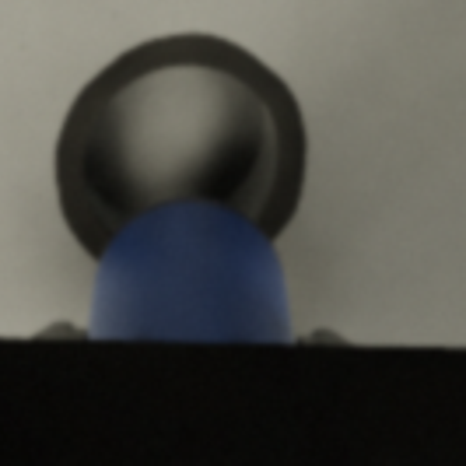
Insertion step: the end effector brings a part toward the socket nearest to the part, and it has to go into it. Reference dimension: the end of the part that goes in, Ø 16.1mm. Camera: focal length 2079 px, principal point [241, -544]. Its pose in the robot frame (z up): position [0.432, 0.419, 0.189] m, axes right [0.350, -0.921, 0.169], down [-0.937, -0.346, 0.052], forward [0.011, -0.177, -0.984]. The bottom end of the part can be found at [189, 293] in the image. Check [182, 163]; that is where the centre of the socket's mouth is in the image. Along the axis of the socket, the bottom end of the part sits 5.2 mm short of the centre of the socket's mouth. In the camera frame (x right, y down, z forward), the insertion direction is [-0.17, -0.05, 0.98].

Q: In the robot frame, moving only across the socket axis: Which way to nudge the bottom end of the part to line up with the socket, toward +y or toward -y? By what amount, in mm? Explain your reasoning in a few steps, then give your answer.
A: Move to the right ≈ 2.9 mm, along [0.63, -0.78, 0.00]
Move further from the camera ≈ -8.5 mm, along [-0.78, -0.63, 0.00]
y: 2.9 × -0.78 + -8.5 × -0.63 = 3.1 mm
So: 3.1 mm +y
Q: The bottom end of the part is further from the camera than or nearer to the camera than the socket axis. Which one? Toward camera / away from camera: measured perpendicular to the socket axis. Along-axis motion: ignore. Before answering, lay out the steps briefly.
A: Leading end at [189, 293], socket at [182, 163]
Gap along the axis ≈ 5.2 mm
Pushed straight in, it lands at [181, 266]
Its miss has a component of 94.9 px further from the camera
Scale that way ≈ 11.17 px/mm
Offset = 94.9 / 11.17 = 8.5 mm
So: further
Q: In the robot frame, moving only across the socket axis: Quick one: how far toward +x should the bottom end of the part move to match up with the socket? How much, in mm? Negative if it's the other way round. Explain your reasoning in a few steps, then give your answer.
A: Move to the right ≈ 2.9 mm, along [0.63, -0.78, 0.00]
Move further from the camera ≈ -8.5 mm, along [-0.78, -0.63, 0.00]
x: 2.9 × 0.63 + -8.5 × -0.78 = 8.5 mm
So: 8.5
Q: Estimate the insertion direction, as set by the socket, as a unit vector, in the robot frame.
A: [0.00, 0.00, -1.00]
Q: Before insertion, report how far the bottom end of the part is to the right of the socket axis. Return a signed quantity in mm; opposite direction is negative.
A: -2.9
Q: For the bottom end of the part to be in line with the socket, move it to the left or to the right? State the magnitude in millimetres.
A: 2.9 mm right
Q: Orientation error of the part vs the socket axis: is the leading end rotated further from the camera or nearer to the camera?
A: further
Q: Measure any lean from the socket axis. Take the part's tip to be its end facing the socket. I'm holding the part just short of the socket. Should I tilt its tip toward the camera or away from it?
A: Toward the camera.
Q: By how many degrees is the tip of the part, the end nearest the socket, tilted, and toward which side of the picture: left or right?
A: 6° to the right
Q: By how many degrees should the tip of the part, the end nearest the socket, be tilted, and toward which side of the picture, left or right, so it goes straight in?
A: 6° to the left
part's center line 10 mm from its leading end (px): [189, 335]
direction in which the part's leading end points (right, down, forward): [-0.02, 0.07, 1.00]
